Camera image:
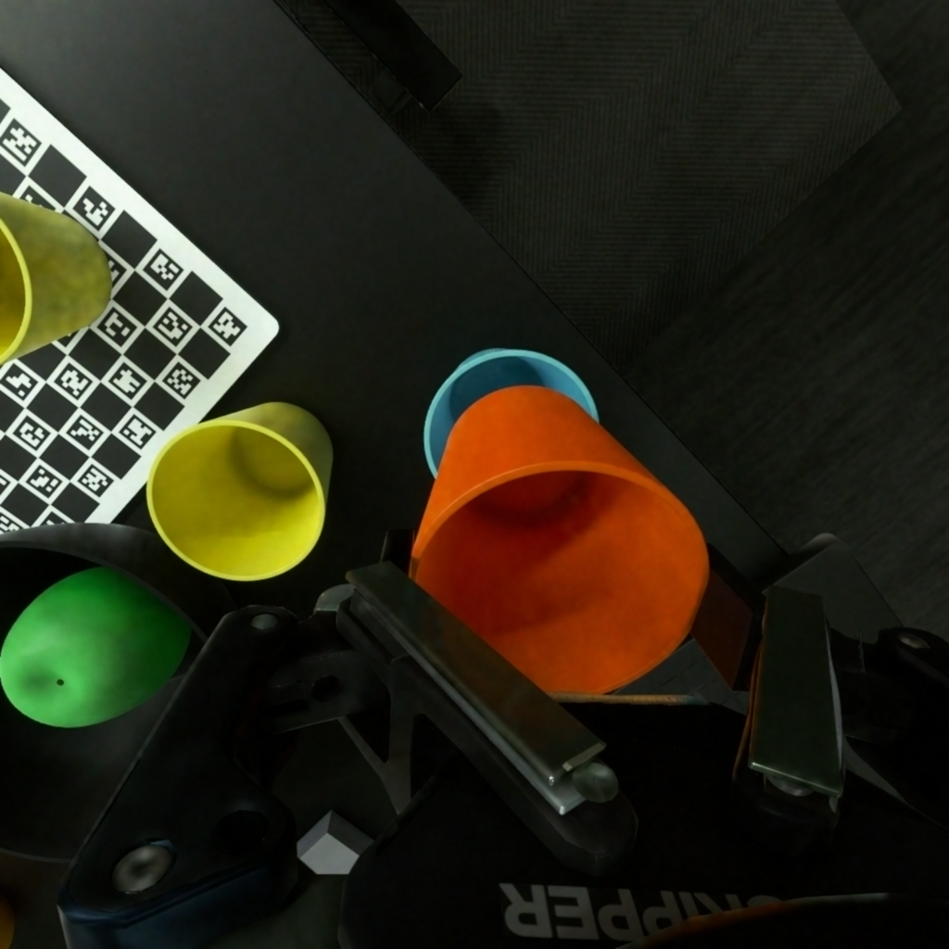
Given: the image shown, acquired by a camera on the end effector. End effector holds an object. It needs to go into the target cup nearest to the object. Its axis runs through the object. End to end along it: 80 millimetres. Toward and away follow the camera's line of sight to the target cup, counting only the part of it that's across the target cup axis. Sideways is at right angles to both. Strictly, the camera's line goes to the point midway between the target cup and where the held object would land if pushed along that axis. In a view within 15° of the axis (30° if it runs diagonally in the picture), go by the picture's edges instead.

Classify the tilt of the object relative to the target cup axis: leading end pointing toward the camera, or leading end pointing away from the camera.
toward

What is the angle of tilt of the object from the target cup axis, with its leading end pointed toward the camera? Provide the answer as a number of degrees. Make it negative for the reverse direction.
8
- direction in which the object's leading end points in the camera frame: [-0.04, -0.47, 0.88]
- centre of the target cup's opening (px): (512, 439)

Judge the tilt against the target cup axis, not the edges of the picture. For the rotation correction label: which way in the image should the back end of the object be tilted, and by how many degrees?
Right, 4°

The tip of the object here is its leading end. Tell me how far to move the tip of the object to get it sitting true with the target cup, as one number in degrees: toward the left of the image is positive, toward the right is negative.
4°
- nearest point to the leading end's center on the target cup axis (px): (524, 469)

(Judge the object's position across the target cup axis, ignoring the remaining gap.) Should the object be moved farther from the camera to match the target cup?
Yes

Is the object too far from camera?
No
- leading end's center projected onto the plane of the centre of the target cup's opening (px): (510, 428)
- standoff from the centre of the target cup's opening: 41 mm
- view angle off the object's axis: 27°
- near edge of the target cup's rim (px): (481, 361)
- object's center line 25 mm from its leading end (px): (530, 490)
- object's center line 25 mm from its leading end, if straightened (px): (531, 480)
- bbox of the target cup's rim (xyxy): [430, 356, 594, 514]
